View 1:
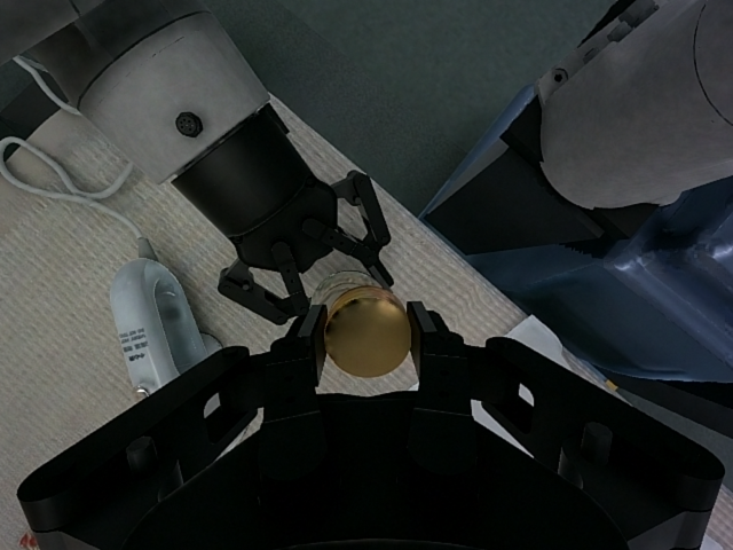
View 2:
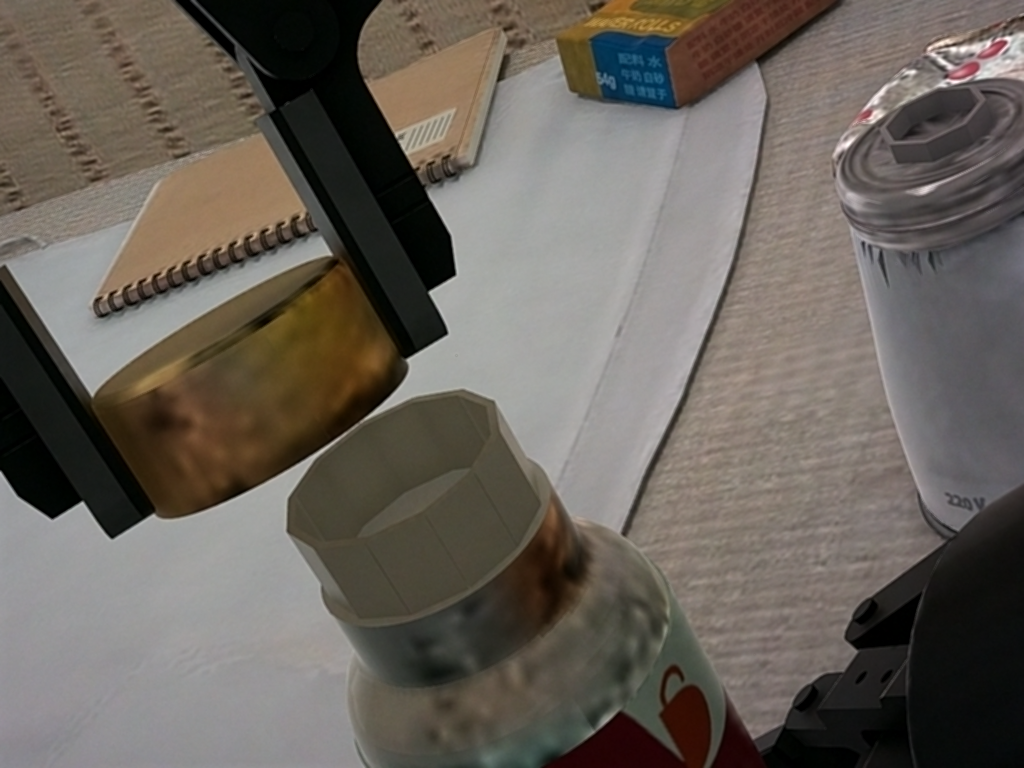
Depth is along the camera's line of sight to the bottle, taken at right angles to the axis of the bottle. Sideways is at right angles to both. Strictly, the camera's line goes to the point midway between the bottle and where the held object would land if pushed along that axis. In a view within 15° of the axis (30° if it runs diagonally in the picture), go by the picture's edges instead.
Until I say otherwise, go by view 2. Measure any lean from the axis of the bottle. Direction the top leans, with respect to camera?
Away from the camera.
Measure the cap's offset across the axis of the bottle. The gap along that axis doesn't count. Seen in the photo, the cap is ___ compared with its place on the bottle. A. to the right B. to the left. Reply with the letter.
B
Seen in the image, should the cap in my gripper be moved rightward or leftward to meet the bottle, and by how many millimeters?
Rightward, 10.8 mm
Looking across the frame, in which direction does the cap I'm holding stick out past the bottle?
To the left.
